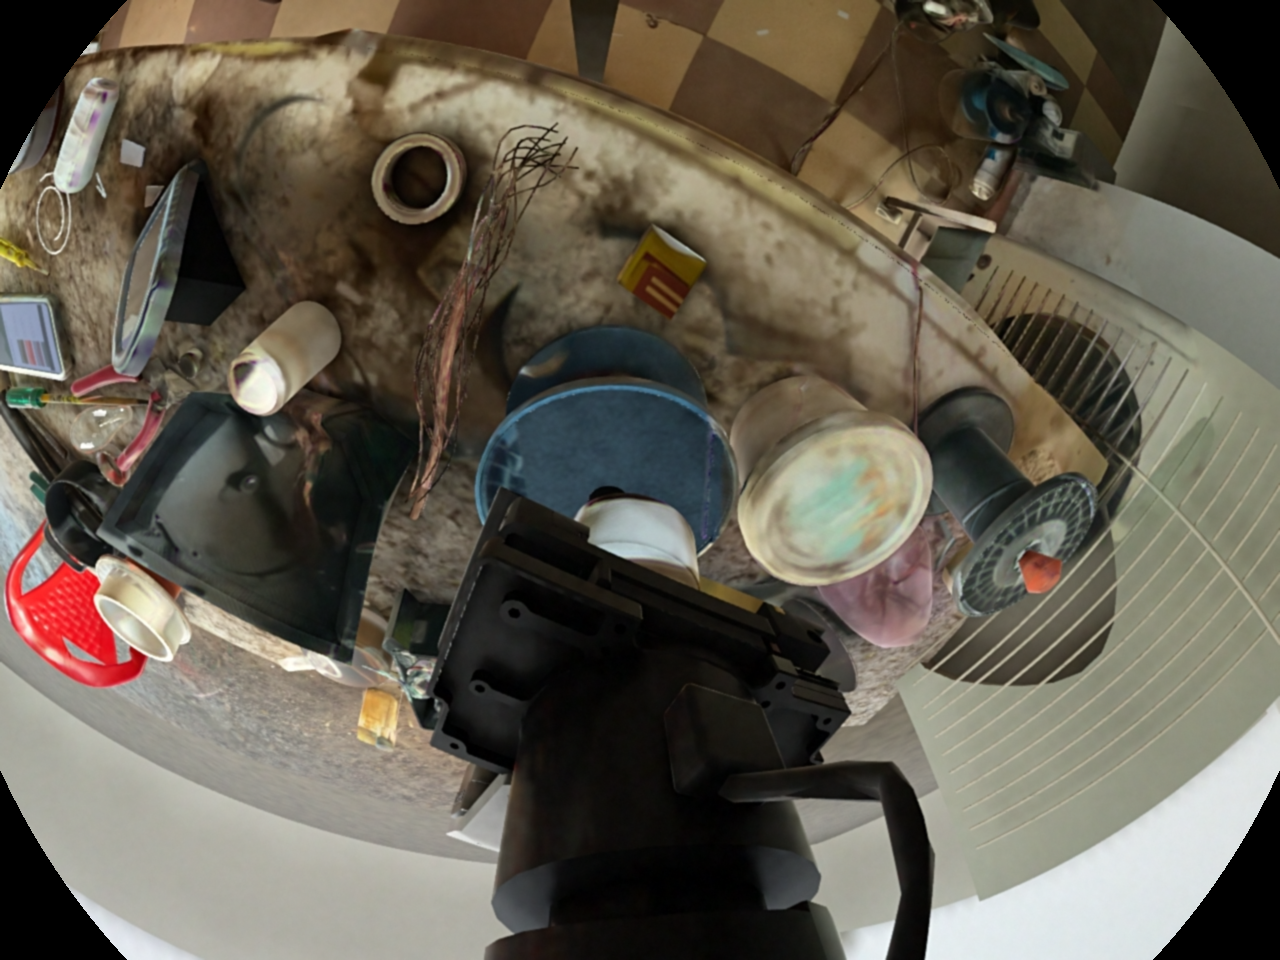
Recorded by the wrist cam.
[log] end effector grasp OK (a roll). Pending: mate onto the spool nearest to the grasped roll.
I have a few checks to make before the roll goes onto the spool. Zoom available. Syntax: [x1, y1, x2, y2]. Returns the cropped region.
[340, 150, 850, 660]
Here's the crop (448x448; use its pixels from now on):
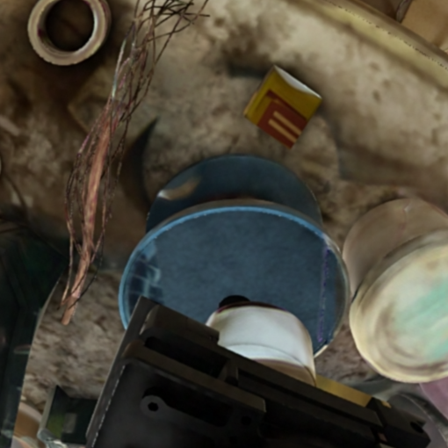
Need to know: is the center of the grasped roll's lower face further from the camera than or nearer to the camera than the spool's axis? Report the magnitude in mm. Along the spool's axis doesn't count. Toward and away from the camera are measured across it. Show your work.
Leading end at [256, 343], spool at [236, 308]
Gap along the axis ≈ 38.2 mm
Pushed straight on, it lands at [250, 293]
Its miss has a component of 13.5 px nearer to the camera
Scale that way ≈ 1.38 px/mm
Offset = 13.5 / 1.38 = 9.8 mm
Final answer: 9.8 mm nearer
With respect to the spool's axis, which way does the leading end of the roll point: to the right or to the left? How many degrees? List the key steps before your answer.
Leading end at [256, 343]
10 mm back along its center line: [253, 358]
If it were straight, that would be at [258, 359]
The difference has a component of 4.8 px to the left
At about 2.16 px/mm, that's 4.8 / 2.16 = 2.2 mm
Its back end leans asin(2.2 / 10) = 13° that way, so its leading end points to the right
Final answer: 13 degrees right
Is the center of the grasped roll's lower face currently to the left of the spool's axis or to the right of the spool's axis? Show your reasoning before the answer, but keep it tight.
Leading end at [256, 343], spool at [236, 308]
Gap along the axis ≈ 38.2 mm
Pushed straight on, it lands at [250, 293]
Its miss has a component of 15.7 px to the right
Scale that way ≈ 1.8 px/mm
Offset = 15.7 / 1.8 = 8.7 mm
Final answer: right
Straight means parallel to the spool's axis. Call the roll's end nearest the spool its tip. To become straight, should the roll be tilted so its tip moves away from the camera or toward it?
It should be tilted so its tip moves toward the camera.
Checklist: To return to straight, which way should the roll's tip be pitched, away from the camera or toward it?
The tip should be pitched 3° toward the camera.
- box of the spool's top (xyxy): [124, 209, 345, 380]
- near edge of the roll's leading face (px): [253, 300]
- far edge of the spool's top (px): [244, 380]
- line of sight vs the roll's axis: 44 degrees
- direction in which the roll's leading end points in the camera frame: [0.13, -0.59, 0.80]
